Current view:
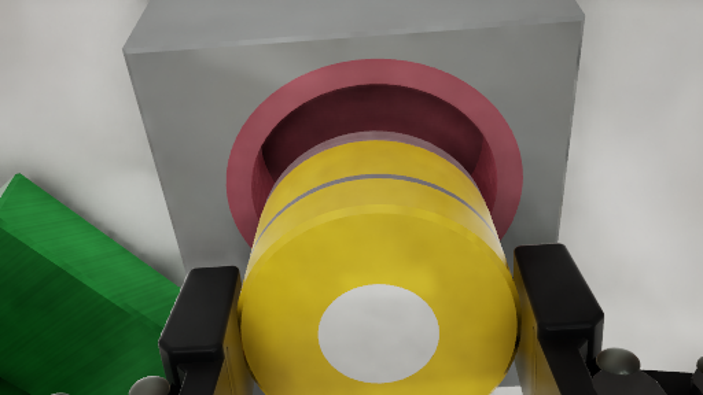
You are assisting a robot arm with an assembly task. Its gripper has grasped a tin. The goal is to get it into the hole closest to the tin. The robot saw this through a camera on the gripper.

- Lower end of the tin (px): (374,236)
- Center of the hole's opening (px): (374,193)
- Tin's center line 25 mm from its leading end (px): (378,326)
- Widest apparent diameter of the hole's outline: 246 px
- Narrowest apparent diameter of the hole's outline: 198 px
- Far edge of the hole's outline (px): (378,283)
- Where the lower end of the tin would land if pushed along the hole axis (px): (373,210)
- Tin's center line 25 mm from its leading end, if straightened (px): (380,352)
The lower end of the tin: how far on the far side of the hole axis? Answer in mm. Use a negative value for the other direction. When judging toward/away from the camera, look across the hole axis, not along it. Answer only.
+3.5
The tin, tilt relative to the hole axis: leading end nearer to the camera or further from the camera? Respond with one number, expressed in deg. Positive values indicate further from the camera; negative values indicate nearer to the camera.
+10.7
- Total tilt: 10.8 degrees
